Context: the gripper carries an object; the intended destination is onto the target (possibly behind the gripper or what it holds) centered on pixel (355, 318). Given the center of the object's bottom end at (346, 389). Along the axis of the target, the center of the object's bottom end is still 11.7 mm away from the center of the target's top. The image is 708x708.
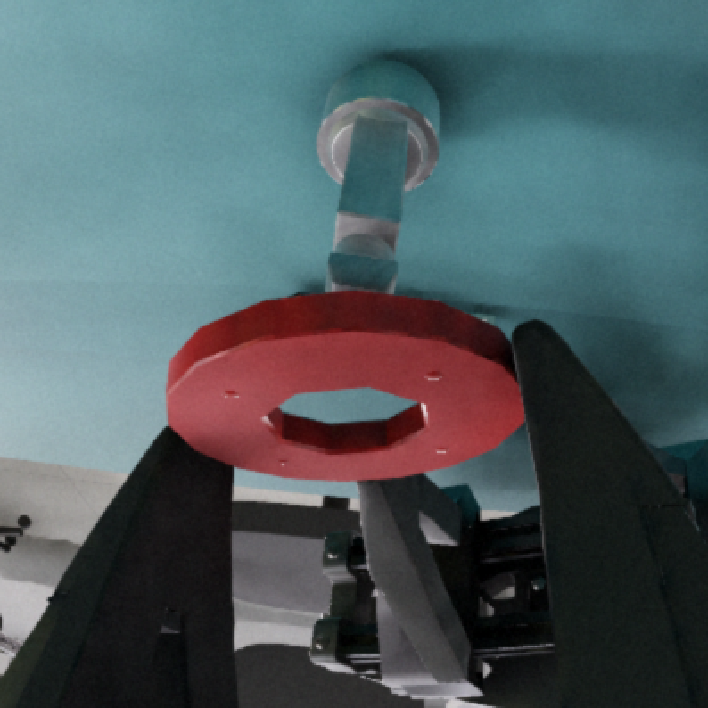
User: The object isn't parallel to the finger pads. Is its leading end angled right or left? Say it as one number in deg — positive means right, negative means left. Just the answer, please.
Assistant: 1
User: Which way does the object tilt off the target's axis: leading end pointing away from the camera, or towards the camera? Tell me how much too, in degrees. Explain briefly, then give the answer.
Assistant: Leading end at (346, 389)
10 mm back along its center line: (348, 466)
If it were straight, that would be at (337, 460)
The difference has a component of 5.4 px away from the camera
At about 4.02 px/mm, that's 5.4 / 4.02 = 1.3 mm
Its rear end leans asin(1.3 / 10) = 7° that way, so its leading end points towards the camera
=> 7° towards
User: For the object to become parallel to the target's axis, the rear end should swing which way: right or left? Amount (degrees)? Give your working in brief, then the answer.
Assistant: Leading end at (346, 389)
10 mm back along its center line: (348, 466)
If it were straight, that would be at (337, 460)
The difference has a component of 11.1 px right
At about 8.63 px/mm, that's 11.1 / 8.63 = 1.3 mm
Its rear end leans asin(1.3 / 10) = 7° that way, so its leading end points left
=> 7° left
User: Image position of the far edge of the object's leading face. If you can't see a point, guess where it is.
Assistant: (336, 452)
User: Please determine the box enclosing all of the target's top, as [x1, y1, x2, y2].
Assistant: [322, 280, 391, 352]
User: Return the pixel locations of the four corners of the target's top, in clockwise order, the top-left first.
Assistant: (331, 280), (391, 290), (376, 352), (322, 344)
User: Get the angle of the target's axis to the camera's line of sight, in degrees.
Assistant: 50
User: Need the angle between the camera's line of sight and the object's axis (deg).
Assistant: 64
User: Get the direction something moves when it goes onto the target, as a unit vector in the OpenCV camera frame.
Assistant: [0.09, -0.85, 0.52]
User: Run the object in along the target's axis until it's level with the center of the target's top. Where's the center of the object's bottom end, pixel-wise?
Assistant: (356, 317)
